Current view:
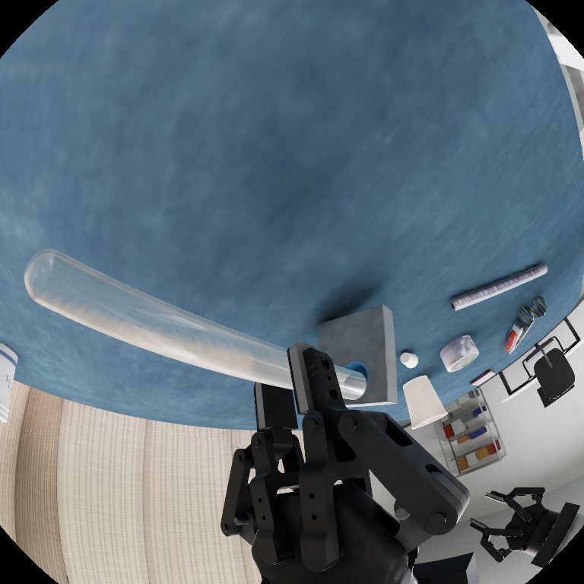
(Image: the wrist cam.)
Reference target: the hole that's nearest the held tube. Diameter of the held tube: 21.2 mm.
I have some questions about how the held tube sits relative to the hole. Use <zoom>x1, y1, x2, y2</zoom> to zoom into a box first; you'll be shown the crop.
<zoom>290, 350, 390, 450</zoom>
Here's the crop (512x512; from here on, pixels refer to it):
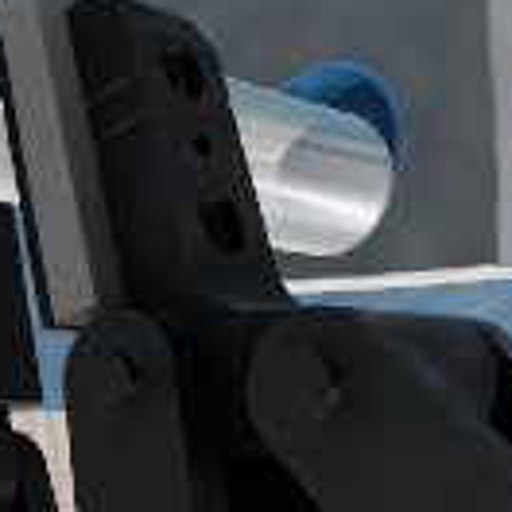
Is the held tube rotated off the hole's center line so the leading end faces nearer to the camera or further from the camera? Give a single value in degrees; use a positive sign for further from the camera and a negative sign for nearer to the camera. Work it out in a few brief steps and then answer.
Leading end at (330, 184)
10 mm back along its center line: (292, 175)
If it were straight, that would be at (292, 175)
The difference has a component of 0.4 px nearer to the camera
At about 5.83 px/mm, that's 0.4 / 5.83 = 0.1 mm
Its rear end leans asin(0.1 / 10) = 1° that way, so its leading end points further from the camera
=> 1
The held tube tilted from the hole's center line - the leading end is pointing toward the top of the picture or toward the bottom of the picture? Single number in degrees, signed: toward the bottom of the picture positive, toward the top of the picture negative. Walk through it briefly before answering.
Leading end at (330, 184)
10 mm back along its center line: (292, 175)
If it were straight, that would be at (292, 175)
The difference has a component of 0.1 px toward the bottom of the picture
At about 7.17 px/mm, that's 0.1 / 7.17 = 0.0 mm
Its rear end leans asin(0.0 / 10) = 0° that way
=> 0
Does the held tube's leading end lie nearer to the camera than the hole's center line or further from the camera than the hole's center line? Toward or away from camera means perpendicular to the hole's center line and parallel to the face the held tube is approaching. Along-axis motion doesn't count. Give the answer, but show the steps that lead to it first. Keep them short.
Leading end at (330, 184), hole at (326, 144)
Gap along the axis ≈ 8.8 mm
Pushed straight in, it lands at (362, 191)
Its miss has a component of 46.6 px nearer to the camera
Scale that way ≈ 5.45 px/mm
Offset = 46.6 / 5.45 = 8.6 mm
=> nearer
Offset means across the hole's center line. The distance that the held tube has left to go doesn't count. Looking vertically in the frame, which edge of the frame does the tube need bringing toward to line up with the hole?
The top edge
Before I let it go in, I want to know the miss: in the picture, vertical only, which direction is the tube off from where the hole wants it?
Down
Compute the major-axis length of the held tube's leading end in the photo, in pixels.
146 px
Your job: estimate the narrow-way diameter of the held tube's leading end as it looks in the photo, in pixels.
120 px
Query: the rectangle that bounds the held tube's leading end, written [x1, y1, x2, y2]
[270, 112, 394, 255]
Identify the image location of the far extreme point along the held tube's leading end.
(273, 169)
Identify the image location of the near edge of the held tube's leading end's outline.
(391, 199)
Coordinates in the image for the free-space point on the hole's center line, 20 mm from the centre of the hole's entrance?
(250, 124)
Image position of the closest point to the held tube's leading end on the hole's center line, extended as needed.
(295, 136)
